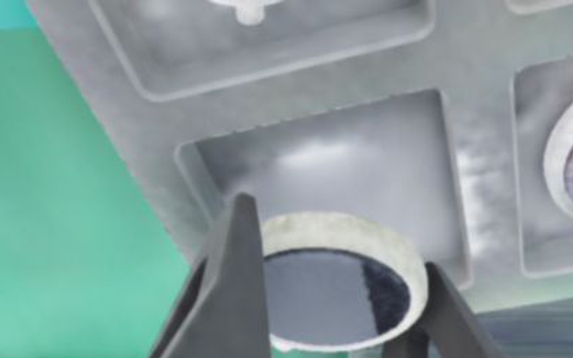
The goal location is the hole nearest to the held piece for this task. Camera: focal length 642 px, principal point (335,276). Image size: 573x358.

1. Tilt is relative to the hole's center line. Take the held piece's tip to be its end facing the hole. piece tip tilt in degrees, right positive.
3
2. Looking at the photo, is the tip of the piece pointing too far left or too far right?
It's pointing too far right.
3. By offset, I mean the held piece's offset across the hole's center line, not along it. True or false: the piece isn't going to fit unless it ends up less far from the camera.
False
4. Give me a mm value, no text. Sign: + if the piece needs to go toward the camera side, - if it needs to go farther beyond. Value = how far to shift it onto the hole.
-5.3
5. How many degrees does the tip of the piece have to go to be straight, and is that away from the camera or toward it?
7°, away from the camera
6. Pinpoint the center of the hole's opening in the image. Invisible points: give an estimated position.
(338,225)
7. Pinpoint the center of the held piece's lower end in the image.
(323,273)
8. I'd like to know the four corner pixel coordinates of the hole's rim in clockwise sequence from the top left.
(169,147), (444,85), (474,288), (264,323)
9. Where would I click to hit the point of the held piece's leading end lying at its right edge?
(423,276)
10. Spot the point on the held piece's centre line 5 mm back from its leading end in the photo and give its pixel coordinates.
(322,291)
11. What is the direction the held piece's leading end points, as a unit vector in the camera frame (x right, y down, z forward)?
[0.04, -0.81, 0.59]
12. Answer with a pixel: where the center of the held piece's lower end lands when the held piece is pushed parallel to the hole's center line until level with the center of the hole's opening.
(324,209)
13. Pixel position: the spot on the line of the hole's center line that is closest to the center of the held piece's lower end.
(339,288)
